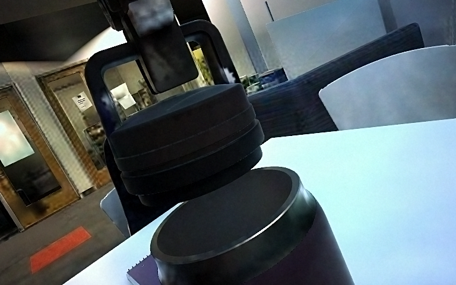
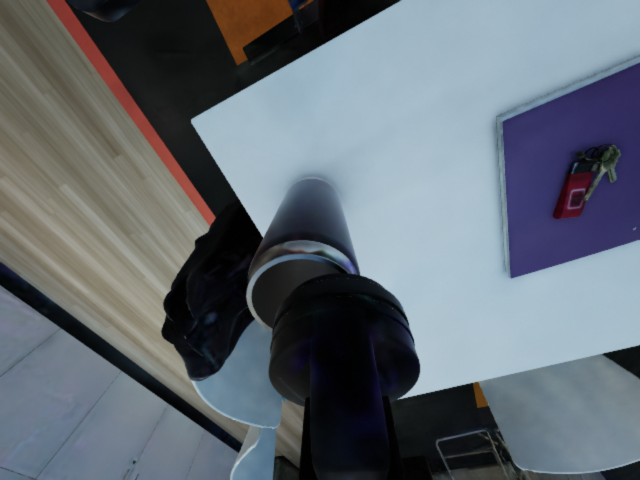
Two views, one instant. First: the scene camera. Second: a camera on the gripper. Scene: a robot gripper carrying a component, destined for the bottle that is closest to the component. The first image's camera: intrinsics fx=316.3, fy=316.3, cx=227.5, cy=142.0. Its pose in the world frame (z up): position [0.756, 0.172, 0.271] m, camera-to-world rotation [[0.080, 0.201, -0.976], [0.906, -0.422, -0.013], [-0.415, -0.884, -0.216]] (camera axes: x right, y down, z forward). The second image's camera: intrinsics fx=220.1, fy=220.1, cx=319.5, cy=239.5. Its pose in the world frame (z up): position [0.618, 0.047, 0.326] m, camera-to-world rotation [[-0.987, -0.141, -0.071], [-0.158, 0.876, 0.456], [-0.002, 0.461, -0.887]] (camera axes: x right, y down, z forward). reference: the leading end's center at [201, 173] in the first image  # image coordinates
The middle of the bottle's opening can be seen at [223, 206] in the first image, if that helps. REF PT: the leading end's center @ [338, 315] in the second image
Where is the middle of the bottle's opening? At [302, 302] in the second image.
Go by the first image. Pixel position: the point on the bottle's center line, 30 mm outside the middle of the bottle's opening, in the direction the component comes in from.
[196, 151]
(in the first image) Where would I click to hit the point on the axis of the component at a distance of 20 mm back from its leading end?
[188, 139]
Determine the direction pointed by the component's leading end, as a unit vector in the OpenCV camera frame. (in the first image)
[0.34, 0.92, 0.21]
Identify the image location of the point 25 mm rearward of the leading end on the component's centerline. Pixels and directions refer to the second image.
[341, 353]
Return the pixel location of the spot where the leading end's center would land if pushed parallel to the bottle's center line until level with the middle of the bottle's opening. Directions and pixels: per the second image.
[337, 300]
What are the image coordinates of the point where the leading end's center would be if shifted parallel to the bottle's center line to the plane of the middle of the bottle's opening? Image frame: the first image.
[212, 193]
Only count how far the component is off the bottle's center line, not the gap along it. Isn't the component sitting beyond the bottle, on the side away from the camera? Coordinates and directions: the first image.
Yes
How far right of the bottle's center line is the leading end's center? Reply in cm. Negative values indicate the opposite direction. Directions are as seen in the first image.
-0.23
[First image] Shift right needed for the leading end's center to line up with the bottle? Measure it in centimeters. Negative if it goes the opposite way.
+0.23
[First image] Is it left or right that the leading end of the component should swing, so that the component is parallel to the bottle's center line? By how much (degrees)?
4° right
